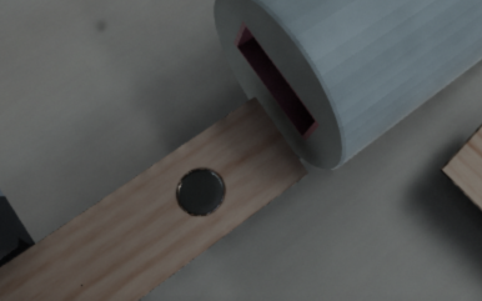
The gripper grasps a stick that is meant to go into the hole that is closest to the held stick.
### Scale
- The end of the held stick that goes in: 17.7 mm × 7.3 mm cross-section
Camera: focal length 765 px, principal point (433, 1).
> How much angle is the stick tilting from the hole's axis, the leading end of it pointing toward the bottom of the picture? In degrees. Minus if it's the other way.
-1

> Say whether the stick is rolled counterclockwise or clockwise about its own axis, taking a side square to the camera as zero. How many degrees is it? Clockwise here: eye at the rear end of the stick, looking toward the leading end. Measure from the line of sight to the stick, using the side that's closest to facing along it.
0°

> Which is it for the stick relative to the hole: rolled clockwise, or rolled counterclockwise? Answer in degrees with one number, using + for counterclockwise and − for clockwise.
-5

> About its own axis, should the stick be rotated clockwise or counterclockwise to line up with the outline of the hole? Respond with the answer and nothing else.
Counterclockwise

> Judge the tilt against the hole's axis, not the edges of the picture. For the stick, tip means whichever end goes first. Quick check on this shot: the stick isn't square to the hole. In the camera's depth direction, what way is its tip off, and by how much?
Toward the camera, 7°

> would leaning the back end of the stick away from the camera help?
no

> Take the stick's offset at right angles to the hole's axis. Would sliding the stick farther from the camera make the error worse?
Yes
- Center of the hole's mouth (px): (274, 82)
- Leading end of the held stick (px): (279, 136)
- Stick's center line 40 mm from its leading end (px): (82, 276)
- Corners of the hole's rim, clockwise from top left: (245, 25), (315, 120), (302, 136), (237, 46)
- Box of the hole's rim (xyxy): [237, 25, 315, 136]
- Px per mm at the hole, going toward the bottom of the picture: 5.5
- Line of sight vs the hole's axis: 71°
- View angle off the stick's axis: 80°
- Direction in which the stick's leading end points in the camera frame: [0.75, -0.52, 0.42]
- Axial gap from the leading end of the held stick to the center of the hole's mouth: 2.0 mm
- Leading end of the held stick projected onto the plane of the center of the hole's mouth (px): (288, 130)
